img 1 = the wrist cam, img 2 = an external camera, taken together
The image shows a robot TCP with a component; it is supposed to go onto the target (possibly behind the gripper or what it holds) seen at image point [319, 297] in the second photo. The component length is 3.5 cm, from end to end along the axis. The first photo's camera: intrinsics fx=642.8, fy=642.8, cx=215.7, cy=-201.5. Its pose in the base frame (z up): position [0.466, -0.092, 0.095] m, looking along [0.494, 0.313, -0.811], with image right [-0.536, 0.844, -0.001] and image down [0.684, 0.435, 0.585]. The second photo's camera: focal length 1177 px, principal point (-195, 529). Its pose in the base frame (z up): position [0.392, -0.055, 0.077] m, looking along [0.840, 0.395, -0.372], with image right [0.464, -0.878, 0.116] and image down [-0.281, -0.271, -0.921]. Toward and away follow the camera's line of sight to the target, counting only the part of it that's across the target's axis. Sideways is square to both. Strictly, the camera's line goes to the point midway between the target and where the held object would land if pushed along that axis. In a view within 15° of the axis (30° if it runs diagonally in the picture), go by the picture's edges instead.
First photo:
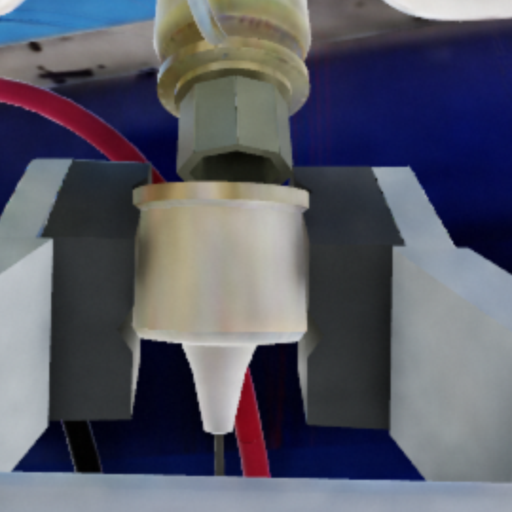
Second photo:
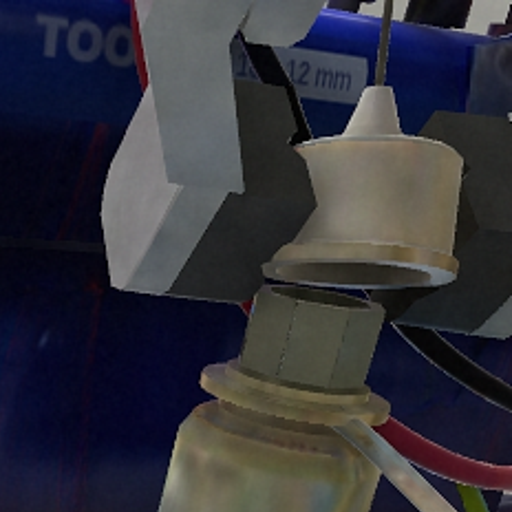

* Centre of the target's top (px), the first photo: (235, 173)
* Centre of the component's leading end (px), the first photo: (220, 193)
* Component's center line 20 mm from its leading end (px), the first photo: (218, 442)
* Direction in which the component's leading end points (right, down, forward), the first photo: [0.02, -0.79, 0.61]
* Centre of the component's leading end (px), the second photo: (352, 274)
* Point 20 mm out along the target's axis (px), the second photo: (374, 102)
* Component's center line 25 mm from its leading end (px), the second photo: (386, 32)
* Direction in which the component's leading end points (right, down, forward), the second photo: [-0.10, 0.99, 0.09]
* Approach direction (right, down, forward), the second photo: [-0.12, 0.92, 0.37]
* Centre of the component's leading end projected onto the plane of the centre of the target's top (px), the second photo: (343, 302)
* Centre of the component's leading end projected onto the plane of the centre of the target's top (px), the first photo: (220, 165)

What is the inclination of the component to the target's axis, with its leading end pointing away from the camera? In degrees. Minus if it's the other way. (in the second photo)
-15

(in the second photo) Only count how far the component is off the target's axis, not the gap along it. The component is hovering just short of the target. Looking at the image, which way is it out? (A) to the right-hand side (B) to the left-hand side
A

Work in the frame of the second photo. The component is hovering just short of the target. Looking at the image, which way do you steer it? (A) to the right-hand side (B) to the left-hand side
B

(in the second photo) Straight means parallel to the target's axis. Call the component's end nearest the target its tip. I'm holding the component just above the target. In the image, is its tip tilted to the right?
Yes

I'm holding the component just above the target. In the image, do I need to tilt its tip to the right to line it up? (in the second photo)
No
